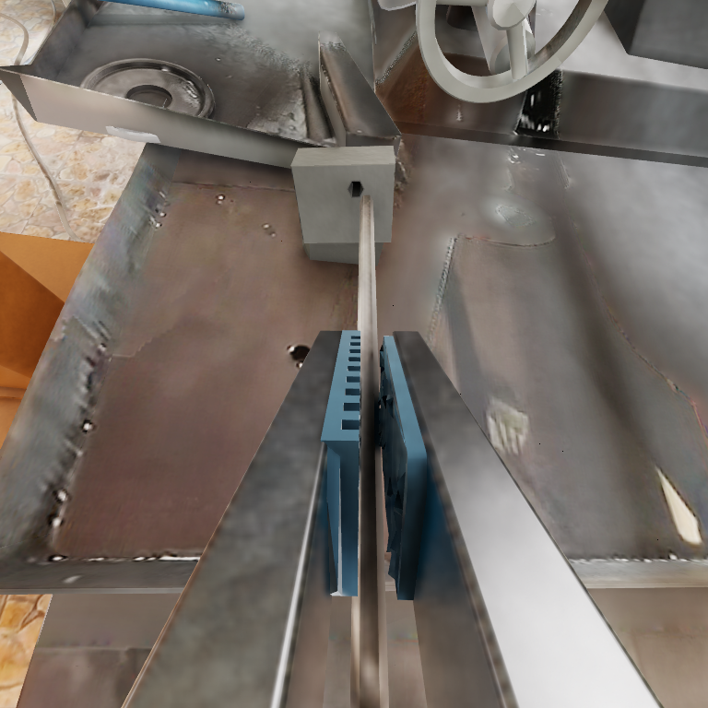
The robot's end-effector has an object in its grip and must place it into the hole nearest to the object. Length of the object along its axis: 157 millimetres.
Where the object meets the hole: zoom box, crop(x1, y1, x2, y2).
crop(310, 140, 410, 240)
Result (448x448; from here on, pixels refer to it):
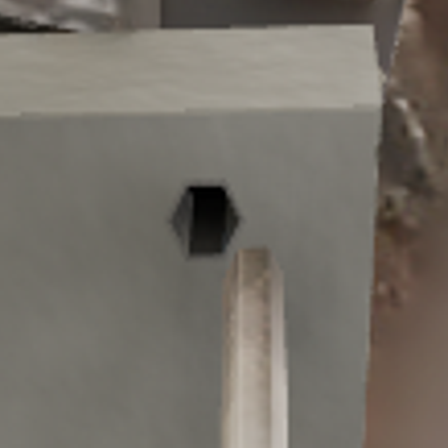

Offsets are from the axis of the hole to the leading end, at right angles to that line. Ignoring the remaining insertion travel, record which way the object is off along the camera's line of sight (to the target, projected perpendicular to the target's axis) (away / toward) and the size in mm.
Toward, 1.1 mm

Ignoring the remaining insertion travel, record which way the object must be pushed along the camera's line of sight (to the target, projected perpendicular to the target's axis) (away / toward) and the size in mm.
Away, 1.1 mm

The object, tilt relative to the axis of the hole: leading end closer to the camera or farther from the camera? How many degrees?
Closer, 1 degree

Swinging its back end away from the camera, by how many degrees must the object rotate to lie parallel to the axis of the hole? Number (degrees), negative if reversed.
-1
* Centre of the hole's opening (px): (205, 221)
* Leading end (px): (253, 274)
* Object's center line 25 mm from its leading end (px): (254, 418)
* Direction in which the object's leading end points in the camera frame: [0.02, -0.78, 0.63]
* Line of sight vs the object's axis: 26 degrees
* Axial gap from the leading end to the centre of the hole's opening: 13.5 mm
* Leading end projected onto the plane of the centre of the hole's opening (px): (255, 213)
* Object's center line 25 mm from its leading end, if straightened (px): (249, 411)
